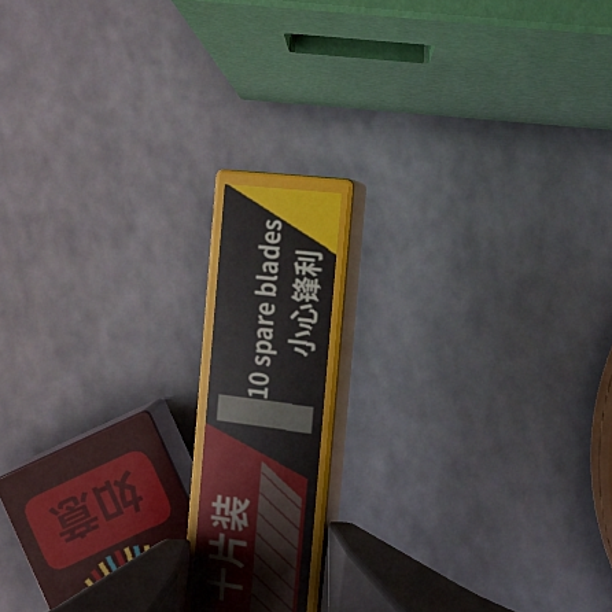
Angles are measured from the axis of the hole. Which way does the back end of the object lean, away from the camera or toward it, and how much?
Away from the camera, 4 degrees.
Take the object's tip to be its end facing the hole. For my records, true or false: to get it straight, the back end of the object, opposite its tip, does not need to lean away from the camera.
True
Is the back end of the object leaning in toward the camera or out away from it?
away
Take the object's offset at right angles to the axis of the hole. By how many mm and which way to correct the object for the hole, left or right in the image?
6.0 mm right
